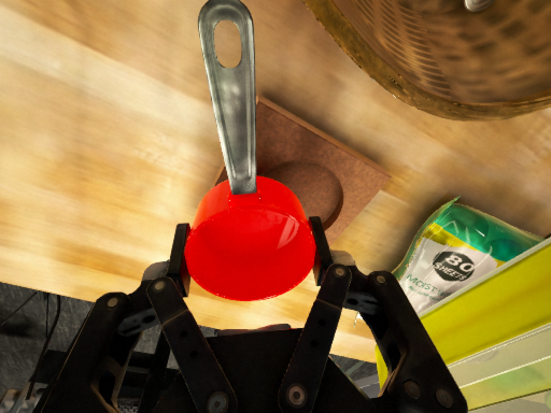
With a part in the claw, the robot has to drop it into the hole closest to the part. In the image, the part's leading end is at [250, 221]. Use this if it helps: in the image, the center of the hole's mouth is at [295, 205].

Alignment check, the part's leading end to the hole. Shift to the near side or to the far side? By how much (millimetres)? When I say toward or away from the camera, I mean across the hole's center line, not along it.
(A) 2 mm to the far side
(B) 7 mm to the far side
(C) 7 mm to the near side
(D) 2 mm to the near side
B
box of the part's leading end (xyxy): [196, 174, 302, 259]
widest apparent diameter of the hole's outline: 99 px
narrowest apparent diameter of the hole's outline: 81 px
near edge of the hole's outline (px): [291, 160]
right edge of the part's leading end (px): [303, 214]
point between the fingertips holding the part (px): [250, 221]
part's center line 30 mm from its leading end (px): [251, 253]
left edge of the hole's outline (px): [246, 211]
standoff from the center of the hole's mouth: 23 mm
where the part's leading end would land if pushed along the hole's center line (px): [250, 203]
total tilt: 1°
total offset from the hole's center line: 33 mm
